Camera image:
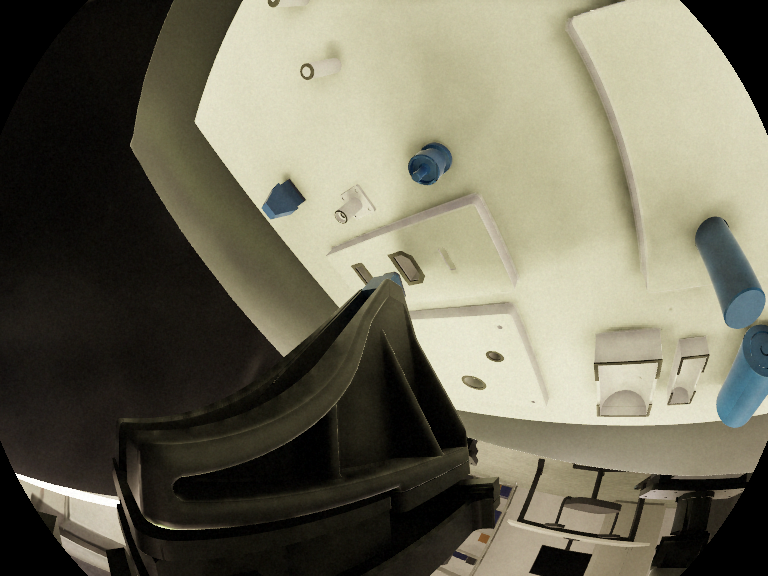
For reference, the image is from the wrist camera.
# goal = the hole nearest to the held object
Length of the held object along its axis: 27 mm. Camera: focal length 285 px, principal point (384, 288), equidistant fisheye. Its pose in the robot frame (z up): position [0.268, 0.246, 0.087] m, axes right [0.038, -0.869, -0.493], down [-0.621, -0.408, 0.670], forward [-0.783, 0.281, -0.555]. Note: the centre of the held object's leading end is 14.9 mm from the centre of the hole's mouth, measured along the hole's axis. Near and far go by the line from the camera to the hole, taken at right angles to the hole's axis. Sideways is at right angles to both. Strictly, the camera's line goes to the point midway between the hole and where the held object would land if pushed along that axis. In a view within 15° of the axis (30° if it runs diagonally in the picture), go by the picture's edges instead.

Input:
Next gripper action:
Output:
Tilt the held object's back end 25° further from the camera, pivoting on its leading end. Then slide it straight in.
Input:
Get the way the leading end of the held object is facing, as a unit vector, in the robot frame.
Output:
[-0.41, 0.12, -0.91]
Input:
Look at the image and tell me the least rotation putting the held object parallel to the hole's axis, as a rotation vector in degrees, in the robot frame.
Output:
[-7, -24, 0]
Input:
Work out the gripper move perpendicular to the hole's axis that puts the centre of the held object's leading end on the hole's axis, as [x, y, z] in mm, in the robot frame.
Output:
[0.0, 0.3, 0.0]
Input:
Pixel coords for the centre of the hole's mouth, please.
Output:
(408, 268)
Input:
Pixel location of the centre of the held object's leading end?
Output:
(396, 286)
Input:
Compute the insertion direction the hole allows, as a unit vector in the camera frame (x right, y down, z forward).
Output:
[0.49, -0.67, 0.56]
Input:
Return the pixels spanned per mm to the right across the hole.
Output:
1.8
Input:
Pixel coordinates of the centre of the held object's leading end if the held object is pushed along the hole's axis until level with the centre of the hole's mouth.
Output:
(408, 268)
